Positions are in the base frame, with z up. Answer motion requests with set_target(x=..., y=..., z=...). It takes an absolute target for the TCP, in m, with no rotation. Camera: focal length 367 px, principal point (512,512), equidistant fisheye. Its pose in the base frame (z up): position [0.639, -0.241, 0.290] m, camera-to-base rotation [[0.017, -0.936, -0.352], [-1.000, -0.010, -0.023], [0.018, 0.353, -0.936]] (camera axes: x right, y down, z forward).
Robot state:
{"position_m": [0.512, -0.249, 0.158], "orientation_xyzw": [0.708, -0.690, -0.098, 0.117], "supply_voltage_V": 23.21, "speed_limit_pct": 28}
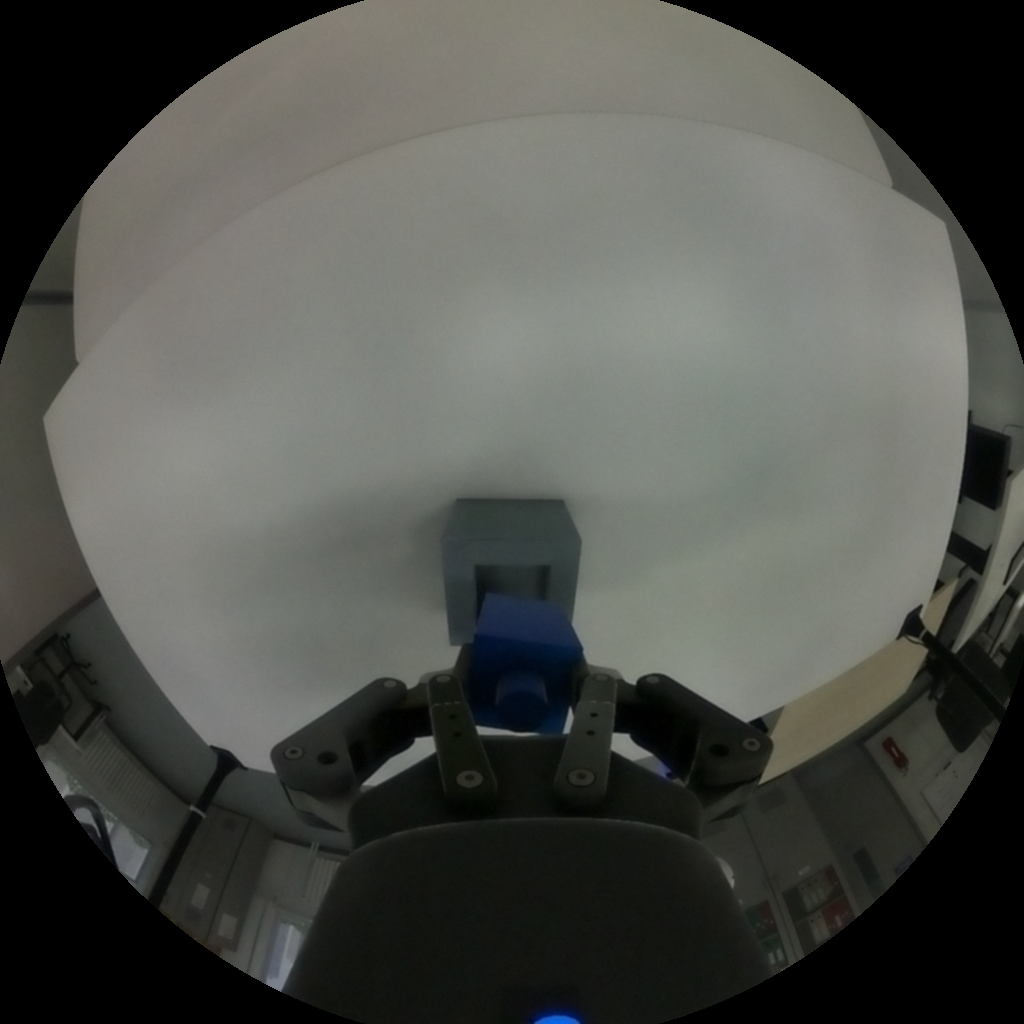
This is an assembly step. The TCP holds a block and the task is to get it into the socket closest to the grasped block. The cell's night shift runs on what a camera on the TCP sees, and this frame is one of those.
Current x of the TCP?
0.512 m

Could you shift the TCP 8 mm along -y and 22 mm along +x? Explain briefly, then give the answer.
Now at [0.512, -0.249, 0.158]
Move by [0.022, -0.008, 0.000]
x: 0.512 + 0.022 = 0.534
y: -0.249 - 0.008 = -0.257
z: 0.158 + 0.000 = 0.158
=> set_target(x=0.534, y=-0.257, z=0.158)

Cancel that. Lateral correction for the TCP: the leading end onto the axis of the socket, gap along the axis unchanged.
set_target(x=0.512, y=-0.246, z=0.158)
